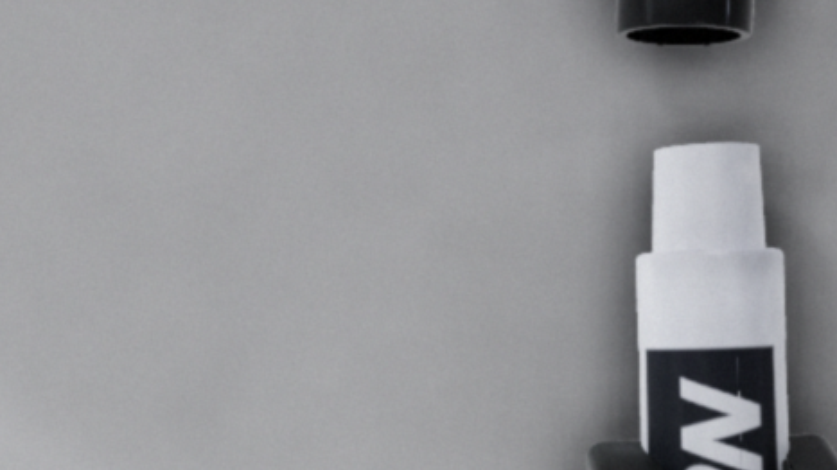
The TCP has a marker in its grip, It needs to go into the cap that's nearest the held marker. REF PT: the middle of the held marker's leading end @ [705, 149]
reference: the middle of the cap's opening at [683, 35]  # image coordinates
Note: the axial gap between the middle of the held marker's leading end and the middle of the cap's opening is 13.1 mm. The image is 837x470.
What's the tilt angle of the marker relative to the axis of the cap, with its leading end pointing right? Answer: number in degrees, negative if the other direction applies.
-4
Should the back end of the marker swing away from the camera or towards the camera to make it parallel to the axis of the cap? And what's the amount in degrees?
away, 1°
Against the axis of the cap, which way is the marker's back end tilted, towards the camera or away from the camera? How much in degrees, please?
towards, 1°
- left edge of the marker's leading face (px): [653, 151]
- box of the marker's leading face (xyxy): [653, 142, 759, 155]
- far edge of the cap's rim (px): [683, 45]
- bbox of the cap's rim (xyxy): [625, 26, 741, 45]
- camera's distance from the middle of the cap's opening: 17.1 cm
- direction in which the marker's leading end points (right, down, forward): [-0.03, -1.00, -0.02]
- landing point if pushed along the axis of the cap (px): [710, 36]
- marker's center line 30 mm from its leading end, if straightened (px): [695, 404]
